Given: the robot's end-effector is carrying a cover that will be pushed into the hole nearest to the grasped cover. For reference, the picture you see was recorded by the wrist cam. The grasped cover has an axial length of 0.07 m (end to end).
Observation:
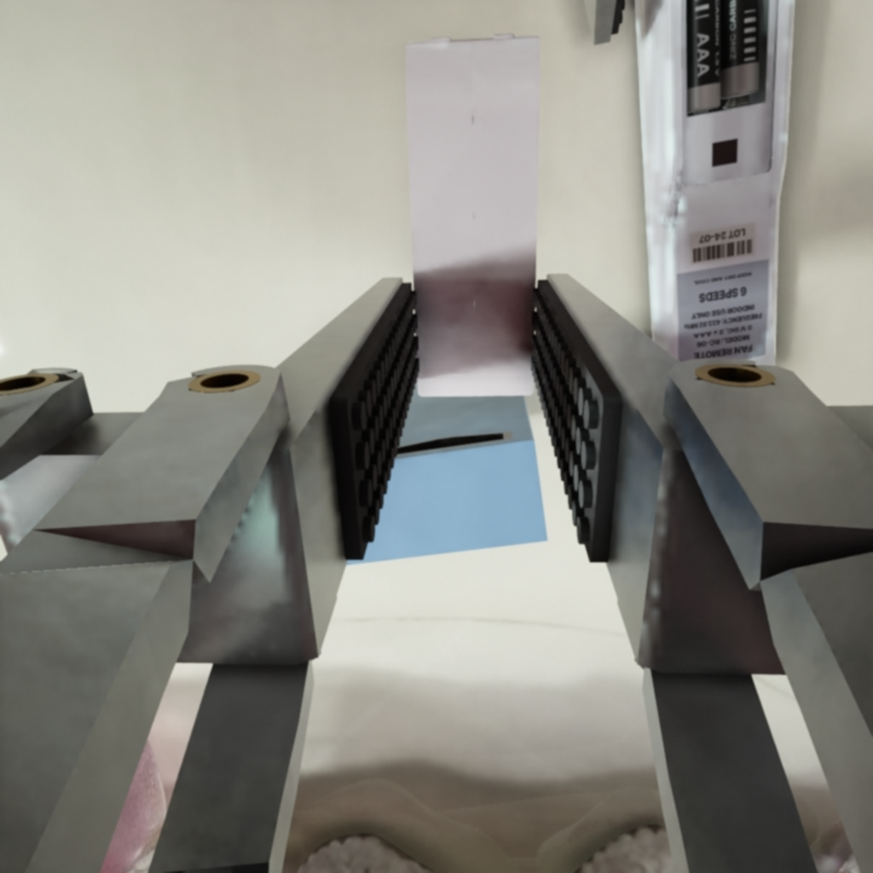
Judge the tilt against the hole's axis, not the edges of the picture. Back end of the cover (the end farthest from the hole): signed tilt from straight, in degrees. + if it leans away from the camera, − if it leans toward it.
4°
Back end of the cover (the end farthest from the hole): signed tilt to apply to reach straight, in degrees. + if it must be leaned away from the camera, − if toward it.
-4°
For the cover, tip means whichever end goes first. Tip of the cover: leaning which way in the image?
Left
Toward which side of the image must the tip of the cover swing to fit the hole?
Right
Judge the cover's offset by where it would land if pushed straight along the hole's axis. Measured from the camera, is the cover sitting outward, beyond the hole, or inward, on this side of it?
Inward
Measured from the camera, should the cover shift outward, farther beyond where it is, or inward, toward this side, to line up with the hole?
Outward
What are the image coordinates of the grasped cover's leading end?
(475, 395)
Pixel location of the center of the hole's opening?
(444, 442)
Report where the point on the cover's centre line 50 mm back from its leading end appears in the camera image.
(473, 149)
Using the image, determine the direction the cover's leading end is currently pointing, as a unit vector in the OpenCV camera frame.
[0.03, 0.96, 0.29]
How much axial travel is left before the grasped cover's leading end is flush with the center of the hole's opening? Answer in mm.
12 mm
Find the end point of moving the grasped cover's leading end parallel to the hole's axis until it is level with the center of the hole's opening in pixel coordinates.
(483, 446)
